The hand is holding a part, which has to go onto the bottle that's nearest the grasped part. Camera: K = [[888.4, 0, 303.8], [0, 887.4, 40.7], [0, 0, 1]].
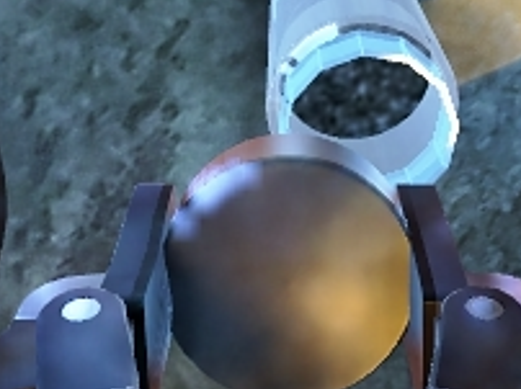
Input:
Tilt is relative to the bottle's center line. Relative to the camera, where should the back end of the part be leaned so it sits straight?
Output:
Away from the camera

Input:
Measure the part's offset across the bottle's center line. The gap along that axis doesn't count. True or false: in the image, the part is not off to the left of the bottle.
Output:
False

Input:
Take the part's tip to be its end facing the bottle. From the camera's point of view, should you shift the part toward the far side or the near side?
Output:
The near side

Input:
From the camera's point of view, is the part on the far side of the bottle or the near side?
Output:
The far side

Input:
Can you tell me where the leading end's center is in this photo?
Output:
(289, 247)

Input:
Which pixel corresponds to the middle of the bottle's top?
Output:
(368, 134)

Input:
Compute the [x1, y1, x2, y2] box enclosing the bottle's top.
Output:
[279, 50, 456, 212]

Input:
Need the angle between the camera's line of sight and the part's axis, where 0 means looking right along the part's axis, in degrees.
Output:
22°

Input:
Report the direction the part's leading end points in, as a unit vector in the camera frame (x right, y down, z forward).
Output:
[-0.01, -0.15, 0.99]

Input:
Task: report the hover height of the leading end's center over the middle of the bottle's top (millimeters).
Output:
26.9 mm

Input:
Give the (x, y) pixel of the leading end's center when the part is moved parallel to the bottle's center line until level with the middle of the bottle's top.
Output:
(288, 177)

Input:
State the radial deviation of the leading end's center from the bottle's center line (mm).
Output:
19.2 mm

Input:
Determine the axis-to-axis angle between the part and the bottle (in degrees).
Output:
11°
